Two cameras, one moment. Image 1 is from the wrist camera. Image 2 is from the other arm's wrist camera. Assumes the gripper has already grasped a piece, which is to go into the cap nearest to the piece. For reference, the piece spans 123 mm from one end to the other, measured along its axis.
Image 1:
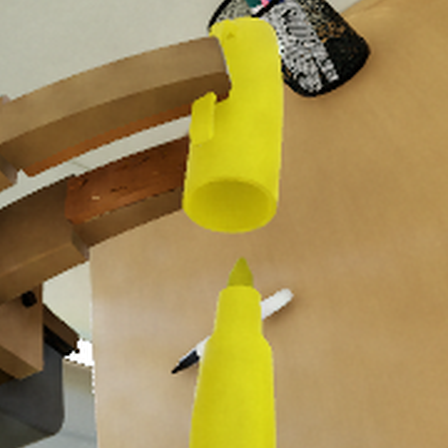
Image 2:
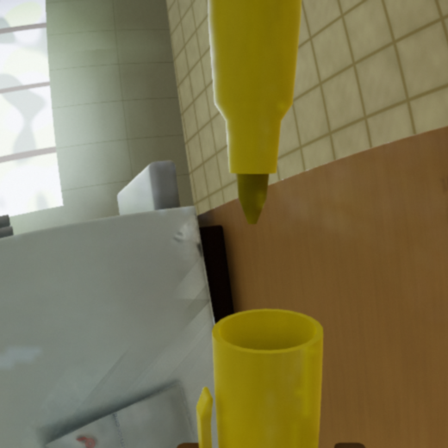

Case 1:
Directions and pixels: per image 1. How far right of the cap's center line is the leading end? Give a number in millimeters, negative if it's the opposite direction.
2.2
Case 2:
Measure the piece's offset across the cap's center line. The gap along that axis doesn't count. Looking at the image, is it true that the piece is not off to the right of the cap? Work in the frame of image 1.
No
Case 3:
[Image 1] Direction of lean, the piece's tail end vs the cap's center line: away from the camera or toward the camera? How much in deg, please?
Away, 1 degree
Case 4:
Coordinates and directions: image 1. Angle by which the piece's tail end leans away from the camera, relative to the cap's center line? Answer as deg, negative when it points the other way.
1
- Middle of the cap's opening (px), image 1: (229, 205)
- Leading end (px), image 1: (241, 259)
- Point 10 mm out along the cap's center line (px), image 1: (224, 256)
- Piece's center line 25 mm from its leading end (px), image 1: (232, 434)
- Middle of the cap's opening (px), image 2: (267, 328)
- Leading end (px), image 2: (252, 223)
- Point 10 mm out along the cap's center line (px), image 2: (266, 246)
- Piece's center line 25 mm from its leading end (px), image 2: (254, 11)
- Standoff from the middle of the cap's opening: 12.1 mm
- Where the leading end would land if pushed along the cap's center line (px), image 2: (254, 319)
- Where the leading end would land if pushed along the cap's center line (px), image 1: (246, 196)
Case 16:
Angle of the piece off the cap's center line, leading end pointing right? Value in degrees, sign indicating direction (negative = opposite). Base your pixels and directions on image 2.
-2
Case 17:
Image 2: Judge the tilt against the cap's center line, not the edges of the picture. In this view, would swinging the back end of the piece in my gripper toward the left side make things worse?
No
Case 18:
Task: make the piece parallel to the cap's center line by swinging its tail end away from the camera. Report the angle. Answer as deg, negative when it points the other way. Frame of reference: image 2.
0
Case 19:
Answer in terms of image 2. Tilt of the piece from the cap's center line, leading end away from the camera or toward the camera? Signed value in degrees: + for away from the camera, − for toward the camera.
0
